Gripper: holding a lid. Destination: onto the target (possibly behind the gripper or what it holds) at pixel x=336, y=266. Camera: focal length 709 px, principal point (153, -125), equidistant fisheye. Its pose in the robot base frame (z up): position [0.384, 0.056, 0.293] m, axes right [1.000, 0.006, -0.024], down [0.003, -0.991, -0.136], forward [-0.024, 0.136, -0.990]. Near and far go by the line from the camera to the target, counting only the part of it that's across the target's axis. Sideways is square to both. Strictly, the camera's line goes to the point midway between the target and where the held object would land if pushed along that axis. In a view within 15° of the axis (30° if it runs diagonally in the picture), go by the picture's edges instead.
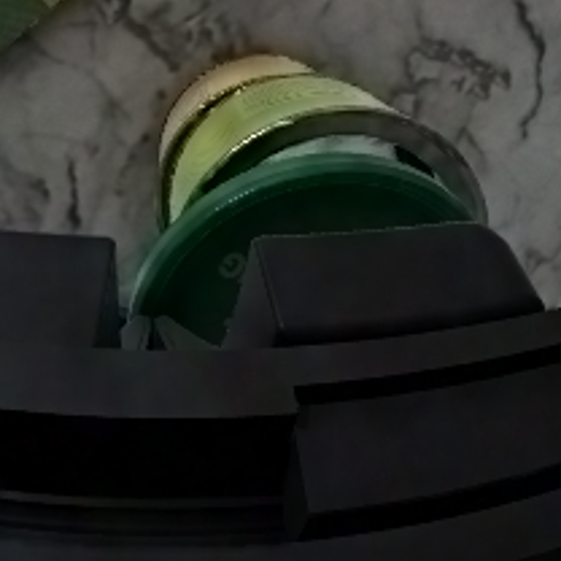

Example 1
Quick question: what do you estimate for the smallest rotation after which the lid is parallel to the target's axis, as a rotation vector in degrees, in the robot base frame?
[-3, -1, 0]
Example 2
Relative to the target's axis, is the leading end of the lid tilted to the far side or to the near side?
Near side
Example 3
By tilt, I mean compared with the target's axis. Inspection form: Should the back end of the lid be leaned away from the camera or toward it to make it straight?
The back end should be leaned 3.0° toward the camera.
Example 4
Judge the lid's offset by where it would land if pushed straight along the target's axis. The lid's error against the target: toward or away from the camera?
Away
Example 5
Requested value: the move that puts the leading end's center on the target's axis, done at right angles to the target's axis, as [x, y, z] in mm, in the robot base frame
[7.5, 8.1, 0.0]
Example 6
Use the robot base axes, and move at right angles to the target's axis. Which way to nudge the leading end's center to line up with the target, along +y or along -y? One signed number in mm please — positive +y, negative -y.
8
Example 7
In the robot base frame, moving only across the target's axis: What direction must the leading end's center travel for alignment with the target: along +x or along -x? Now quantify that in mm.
7 mm +x
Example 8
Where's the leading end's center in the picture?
(315, 320)
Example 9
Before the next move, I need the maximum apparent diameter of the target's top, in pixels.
334
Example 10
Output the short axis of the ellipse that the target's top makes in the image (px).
281
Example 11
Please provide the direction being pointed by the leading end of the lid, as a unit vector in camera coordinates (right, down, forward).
[0.00, 0.09, 1.00]
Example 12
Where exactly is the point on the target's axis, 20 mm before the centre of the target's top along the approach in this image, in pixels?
(355, 299)
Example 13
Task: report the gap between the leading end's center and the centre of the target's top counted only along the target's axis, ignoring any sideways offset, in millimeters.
14
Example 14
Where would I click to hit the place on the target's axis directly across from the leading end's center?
(349, 289)
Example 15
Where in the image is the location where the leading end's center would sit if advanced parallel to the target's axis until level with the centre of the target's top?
(305, 296)
